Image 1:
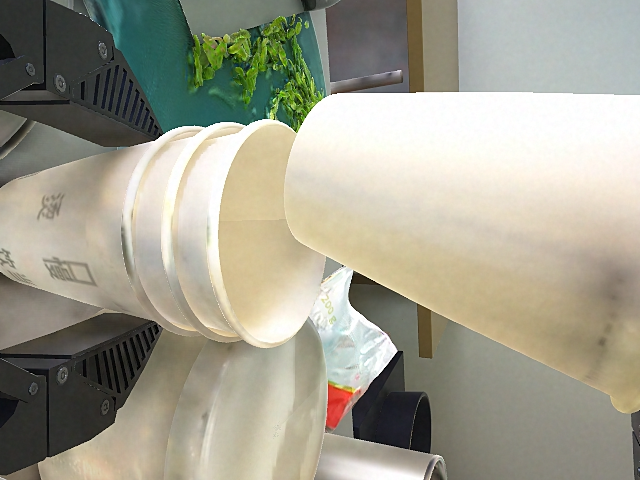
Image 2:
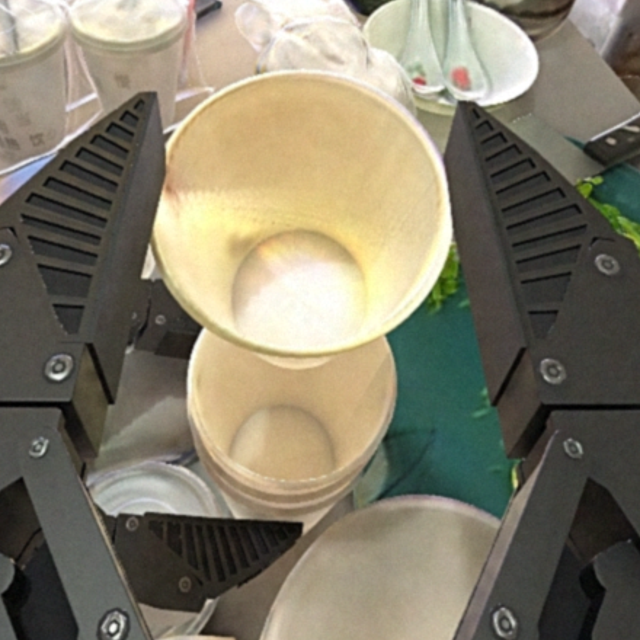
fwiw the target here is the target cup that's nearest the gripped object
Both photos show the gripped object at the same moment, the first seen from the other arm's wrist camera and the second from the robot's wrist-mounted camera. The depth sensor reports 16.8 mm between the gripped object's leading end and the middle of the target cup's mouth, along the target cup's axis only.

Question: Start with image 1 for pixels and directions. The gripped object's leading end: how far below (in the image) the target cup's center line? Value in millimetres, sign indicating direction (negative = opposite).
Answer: -21.1

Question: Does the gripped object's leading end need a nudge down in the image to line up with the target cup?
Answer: Yes

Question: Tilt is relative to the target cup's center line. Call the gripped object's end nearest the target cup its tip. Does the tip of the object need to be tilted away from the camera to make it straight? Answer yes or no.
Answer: no

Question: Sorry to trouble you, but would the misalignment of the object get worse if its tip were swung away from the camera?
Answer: Yes

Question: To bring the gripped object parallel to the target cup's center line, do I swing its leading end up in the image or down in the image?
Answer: Down

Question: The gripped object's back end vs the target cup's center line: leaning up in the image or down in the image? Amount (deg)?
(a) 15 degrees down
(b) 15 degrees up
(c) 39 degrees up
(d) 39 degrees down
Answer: a

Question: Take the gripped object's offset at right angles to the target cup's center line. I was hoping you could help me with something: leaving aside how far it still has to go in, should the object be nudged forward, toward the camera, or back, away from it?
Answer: forward

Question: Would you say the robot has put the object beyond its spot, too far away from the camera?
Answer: Yes
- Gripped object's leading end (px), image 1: (327, 172)
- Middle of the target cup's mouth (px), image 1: (282, 234)
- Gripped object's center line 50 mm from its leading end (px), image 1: (473, 208)
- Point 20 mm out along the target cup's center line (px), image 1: (334, 234)
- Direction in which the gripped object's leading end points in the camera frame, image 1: [-0.85, -0.28, 0.45]
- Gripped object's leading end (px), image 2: (298, 297)
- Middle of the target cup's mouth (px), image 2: (293, 371)
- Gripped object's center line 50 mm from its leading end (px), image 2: (299, 255)
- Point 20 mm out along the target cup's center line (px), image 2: (297, 346)
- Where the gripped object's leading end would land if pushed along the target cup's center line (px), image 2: (295, 319)
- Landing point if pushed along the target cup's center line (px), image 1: (284, 174)

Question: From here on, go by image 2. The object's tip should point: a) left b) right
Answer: a
